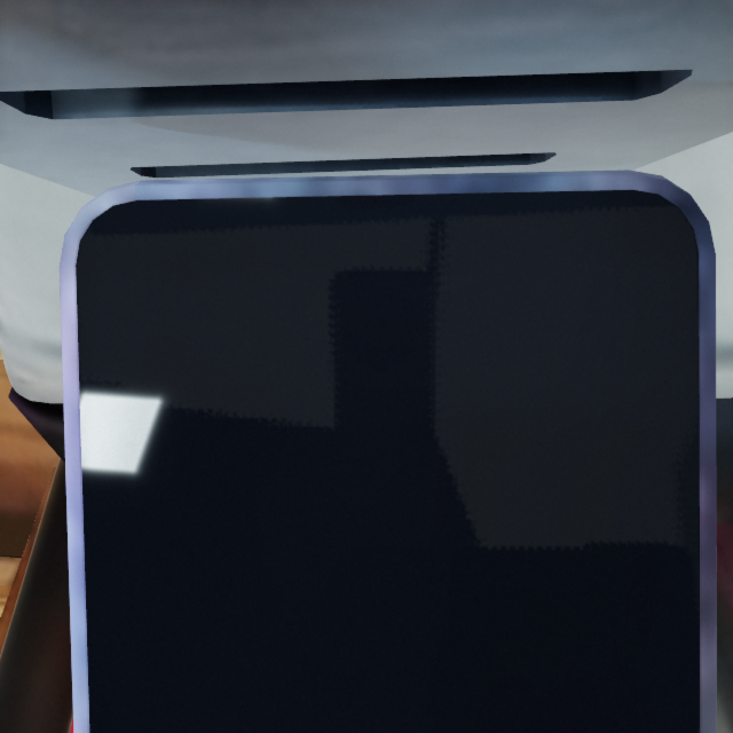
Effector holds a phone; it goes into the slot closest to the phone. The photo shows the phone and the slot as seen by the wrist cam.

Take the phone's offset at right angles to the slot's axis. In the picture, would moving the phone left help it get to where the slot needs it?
Yes

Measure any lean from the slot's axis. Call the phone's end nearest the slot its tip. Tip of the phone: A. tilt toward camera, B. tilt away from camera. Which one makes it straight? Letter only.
A

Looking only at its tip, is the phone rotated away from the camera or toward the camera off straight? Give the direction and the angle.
Away from the camera, 4°

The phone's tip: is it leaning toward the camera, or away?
away
